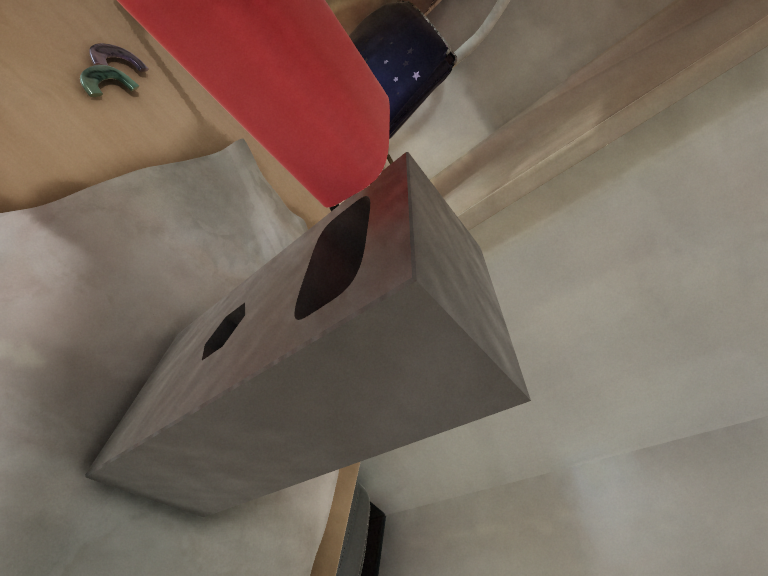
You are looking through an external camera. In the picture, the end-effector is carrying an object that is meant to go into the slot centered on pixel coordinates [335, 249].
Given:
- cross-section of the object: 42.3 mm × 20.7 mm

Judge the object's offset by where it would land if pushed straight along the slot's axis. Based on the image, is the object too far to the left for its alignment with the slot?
No
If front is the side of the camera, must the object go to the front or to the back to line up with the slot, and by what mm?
To the front, 13.0 mm.
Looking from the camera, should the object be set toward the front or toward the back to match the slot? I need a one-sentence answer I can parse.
It should be set toward the front.
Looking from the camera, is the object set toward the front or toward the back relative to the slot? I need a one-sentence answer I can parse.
It is set toward the back.
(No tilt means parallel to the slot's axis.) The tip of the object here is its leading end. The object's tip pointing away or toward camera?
away
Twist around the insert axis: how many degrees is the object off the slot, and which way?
7°, clockwise
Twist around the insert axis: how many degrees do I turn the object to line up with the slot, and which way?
7°, counterclockwise
